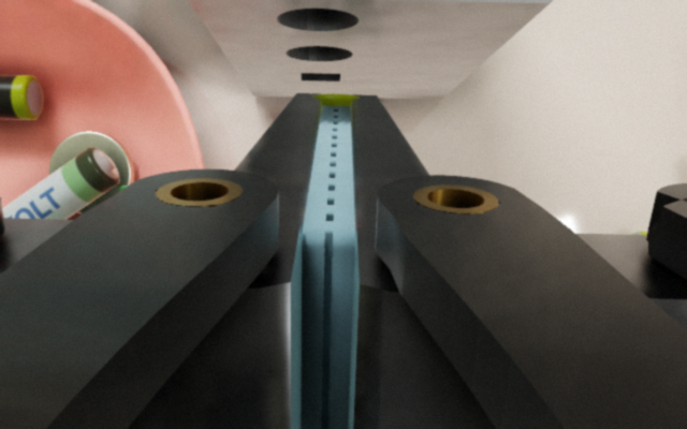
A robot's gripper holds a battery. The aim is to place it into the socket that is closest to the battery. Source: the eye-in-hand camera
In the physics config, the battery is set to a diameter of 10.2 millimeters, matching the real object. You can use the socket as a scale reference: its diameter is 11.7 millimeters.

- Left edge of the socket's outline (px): (285, 53)
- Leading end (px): (335, 98)
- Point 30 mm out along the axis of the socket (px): (318, 223)
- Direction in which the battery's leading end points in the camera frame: [0.01, -1.00, 0.00]
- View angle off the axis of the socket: 77.3°
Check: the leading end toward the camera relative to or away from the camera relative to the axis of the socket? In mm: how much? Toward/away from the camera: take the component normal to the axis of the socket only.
Toward, 3.6 mm
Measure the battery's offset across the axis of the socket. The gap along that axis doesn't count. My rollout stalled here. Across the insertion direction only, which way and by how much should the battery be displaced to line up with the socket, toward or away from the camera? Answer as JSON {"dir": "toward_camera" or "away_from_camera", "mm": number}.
{"dir": "away_from_camera", "mm": 3.6}
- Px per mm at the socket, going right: 5.7
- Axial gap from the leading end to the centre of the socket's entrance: 8.3 mm
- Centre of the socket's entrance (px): (319, 54)
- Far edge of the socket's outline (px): (319, 61)
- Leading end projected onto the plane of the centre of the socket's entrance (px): (336, 49)
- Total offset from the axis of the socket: 4.6 mm
